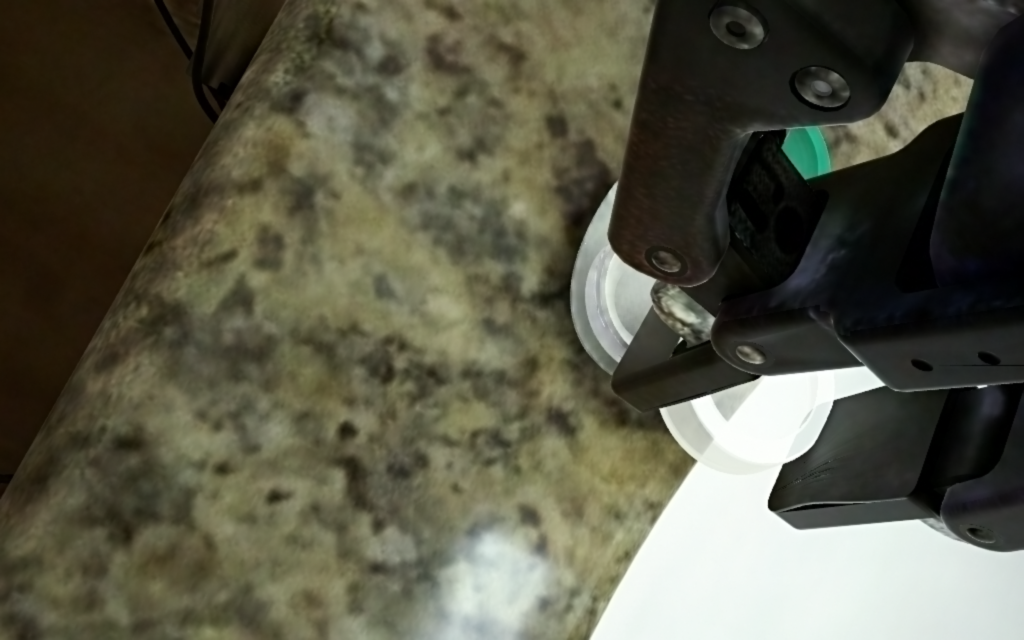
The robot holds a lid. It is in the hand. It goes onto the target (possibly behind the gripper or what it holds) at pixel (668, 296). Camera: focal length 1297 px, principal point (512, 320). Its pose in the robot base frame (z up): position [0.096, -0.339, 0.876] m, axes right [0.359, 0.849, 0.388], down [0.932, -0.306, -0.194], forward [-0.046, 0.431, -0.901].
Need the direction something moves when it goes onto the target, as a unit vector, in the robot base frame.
[0.00, 0.00, -1.00]

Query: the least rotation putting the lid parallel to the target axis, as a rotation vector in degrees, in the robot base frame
[1, 0, 0]

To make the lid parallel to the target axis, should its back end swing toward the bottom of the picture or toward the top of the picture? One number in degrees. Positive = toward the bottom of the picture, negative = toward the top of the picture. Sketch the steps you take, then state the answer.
Leading end at (733, 382)
10 mm back along its center line: (766, 373)
If it were straight, that would be at (766, 373)
The difference has a component of 0.4 px toward the top of the picture
At about 6.08 px/mm, that's 0.4 / 6.08 = 0.1 mm
Its back end leans asin(0.1 / 10) = 1° that way, so its leading end points toward the bottom of the picture
Answer: +1

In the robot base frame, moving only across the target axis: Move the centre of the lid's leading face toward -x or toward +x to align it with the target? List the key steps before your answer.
Move toward the bottom of the picture ≈ -18.0 mm, along [1.00, -0.04, 0.00]
Move further from the camera ≈ -1.8 mm, along [0.04, 1.00, 0.00]
x: -18.0 × 1.0 + -1.8 × 0.04 = -18.1 mm
Answer: -x

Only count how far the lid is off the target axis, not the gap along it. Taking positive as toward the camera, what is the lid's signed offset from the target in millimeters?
-1.8 mm

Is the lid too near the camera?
No

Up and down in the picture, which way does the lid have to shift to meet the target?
Up

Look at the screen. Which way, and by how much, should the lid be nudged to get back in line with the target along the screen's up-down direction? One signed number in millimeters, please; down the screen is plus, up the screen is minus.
-18.0 mm
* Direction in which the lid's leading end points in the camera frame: [-0.40, 0.20, 0.90]
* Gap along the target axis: 7.5 mm
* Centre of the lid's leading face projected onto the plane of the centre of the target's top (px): (710, 389)
